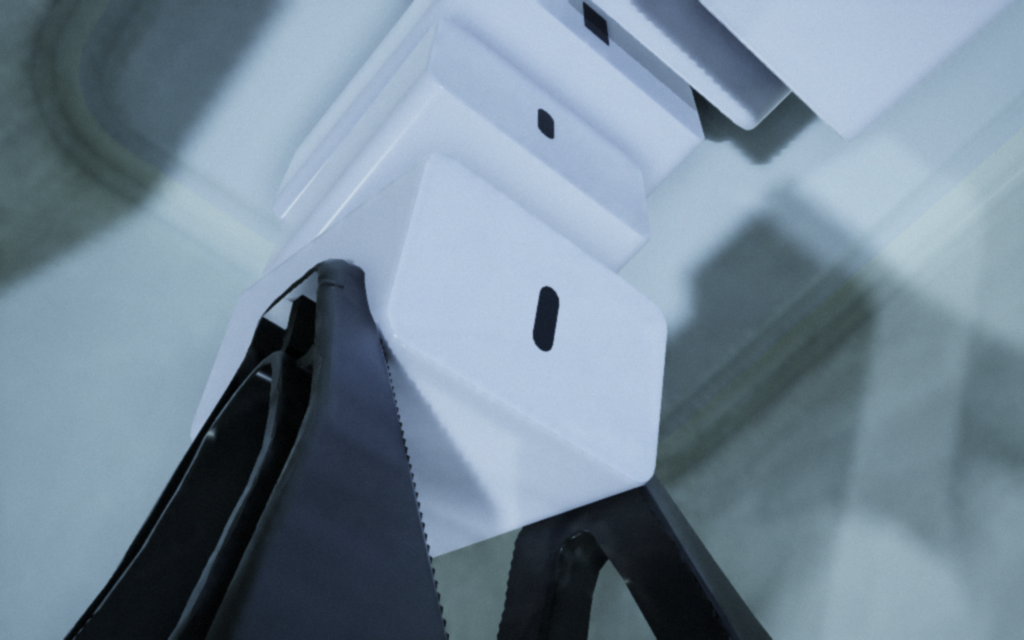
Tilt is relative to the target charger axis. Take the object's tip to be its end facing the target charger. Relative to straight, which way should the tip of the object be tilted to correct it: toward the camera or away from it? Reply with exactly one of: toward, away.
away
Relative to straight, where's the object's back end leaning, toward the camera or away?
It's leaning away from the camera.
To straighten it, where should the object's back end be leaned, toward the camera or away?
It should be leaned toward the camera.
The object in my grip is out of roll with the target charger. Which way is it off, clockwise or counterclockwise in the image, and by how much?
Clockwise, by 5°.
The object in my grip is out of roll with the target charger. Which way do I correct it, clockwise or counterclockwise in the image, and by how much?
Counterclockwise, by 5°.
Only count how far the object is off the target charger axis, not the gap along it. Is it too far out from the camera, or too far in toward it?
Too far in toward the camera, 4.5 mm.
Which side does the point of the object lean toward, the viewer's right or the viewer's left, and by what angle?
The viewer's right, 4°
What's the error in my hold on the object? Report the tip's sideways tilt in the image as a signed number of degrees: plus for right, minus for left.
4°
